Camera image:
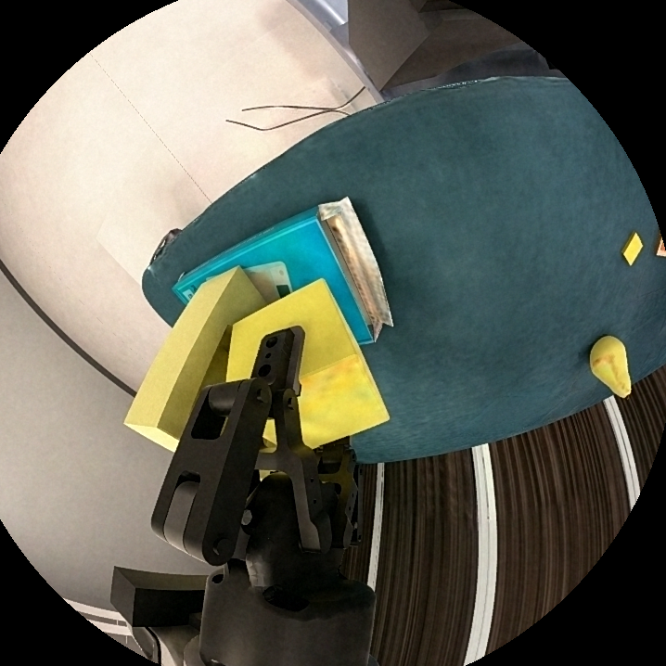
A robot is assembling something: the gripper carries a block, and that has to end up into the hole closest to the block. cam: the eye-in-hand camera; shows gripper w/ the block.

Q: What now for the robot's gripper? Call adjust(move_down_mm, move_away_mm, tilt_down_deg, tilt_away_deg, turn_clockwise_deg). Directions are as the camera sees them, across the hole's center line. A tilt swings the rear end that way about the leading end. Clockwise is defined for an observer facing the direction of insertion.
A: adjust(0.2, 0.1, 15, -10, 0)
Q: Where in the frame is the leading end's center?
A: (260, 392)
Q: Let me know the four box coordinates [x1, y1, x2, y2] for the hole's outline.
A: [188, 322, 280, 459]
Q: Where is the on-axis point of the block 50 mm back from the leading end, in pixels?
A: (328, 362)
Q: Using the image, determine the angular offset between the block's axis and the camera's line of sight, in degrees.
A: 64.2°
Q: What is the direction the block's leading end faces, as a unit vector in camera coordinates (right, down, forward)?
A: [-0.89, 0.43, 0.16]
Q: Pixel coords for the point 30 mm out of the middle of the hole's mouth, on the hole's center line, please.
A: (279, 390)
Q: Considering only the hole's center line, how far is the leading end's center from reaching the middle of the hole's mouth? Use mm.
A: 15 mm
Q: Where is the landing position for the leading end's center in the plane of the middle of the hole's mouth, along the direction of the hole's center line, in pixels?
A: (244, 394)
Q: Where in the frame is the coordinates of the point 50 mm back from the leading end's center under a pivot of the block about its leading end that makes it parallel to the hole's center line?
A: (329, 383)
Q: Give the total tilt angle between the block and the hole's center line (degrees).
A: 18.4°
